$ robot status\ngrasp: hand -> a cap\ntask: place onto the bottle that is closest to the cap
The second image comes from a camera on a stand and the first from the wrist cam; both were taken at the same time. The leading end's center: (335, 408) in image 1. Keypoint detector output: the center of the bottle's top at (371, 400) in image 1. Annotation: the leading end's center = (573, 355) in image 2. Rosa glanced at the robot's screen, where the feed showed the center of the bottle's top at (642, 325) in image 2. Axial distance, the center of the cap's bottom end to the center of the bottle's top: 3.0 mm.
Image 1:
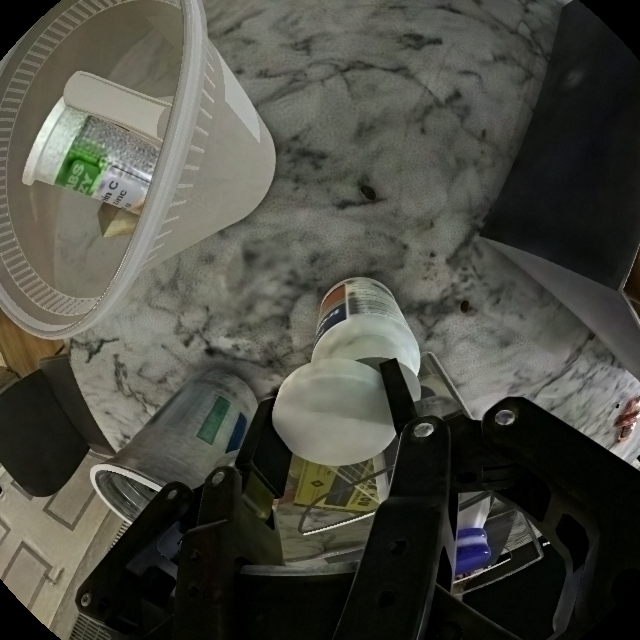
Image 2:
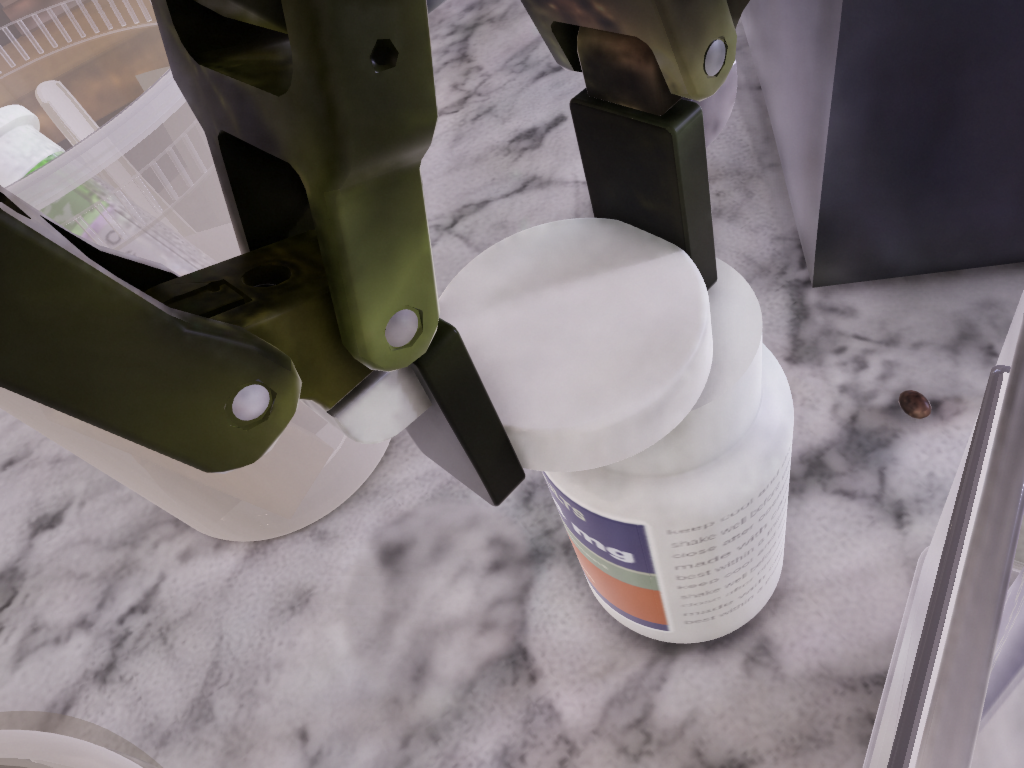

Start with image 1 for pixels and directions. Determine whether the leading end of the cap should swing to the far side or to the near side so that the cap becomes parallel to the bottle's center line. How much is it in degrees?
near side, 0.8 degrees

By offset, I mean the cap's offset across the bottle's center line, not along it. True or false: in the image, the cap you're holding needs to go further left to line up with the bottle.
False
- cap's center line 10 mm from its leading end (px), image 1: (335, 426)
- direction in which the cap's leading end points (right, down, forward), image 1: [0.07, -0.38, 0.92]
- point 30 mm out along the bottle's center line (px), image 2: (621, 194)
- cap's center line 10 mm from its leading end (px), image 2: (562, 317)
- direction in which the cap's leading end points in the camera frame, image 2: [0.24, 0.60, 0.77]
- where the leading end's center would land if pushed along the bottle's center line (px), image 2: (576, 366)
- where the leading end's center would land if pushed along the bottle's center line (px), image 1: (336, 403)

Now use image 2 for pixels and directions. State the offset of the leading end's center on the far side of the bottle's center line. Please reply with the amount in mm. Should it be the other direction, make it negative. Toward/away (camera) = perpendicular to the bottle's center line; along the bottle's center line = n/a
-6

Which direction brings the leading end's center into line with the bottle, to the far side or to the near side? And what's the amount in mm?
far side, 6 mm
